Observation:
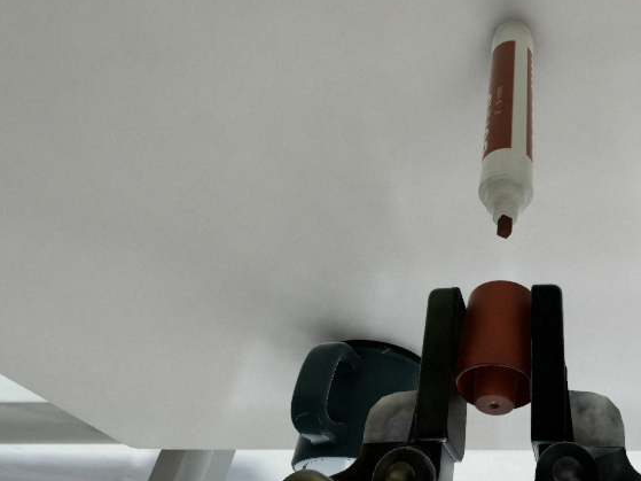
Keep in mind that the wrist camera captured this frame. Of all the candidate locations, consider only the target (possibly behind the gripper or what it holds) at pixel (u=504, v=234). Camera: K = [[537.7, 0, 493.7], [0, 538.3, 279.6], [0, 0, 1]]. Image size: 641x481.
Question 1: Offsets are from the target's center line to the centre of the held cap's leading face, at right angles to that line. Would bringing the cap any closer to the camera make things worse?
Yes

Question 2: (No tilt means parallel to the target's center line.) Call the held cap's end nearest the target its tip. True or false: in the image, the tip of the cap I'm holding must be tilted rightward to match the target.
False

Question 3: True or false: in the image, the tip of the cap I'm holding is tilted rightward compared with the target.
True

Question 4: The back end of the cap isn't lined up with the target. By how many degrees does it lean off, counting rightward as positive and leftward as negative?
-2.0°

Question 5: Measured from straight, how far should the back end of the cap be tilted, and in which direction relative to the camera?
6.9°, away from the camera
